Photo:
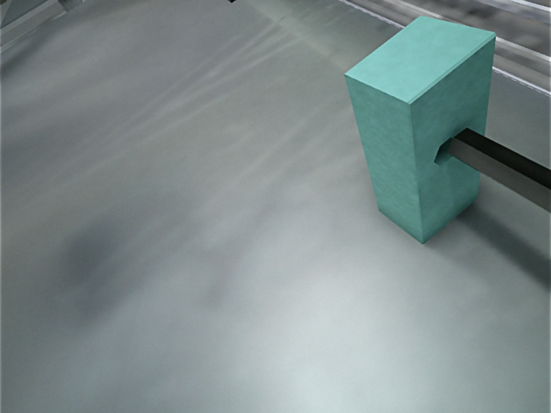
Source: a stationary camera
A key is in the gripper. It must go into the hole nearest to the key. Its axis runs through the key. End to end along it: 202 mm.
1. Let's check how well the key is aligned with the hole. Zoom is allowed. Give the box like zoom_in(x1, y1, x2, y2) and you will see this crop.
zoom_in(341, 30, 551, 240)
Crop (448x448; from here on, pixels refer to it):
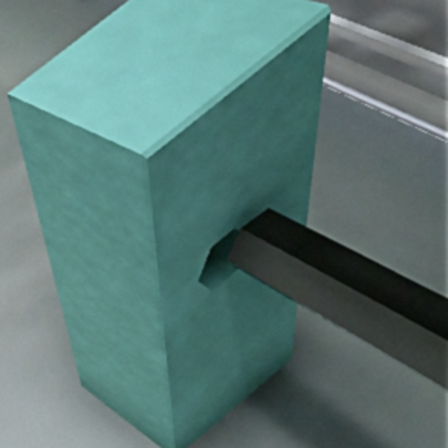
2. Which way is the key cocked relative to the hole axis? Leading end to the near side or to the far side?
far side
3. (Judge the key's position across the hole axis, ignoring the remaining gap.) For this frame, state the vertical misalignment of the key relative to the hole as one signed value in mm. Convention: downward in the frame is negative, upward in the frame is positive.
+3.7 mm
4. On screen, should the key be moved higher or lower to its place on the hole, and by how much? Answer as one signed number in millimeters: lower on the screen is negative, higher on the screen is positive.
-3.7 mm
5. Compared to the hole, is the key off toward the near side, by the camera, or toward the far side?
Toward the far side, 1.0 mm.
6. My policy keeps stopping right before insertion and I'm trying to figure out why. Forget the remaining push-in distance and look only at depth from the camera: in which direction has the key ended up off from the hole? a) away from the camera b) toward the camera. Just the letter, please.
a
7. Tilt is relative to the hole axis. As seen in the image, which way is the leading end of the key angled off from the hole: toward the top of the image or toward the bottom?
top
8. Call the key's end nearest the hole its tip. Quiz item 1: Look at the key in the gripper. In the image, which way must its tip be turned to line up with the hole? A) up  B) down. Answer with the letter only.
B
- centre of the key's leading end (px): x=254, y=239
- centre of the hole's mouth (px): x=225, y=258
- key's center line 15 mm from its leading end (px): x=358, y=297
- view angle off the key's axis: 62°
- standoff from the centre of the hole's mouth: 1.4 mm
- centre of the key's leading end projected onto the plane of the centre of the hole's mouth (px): x=244, y=235
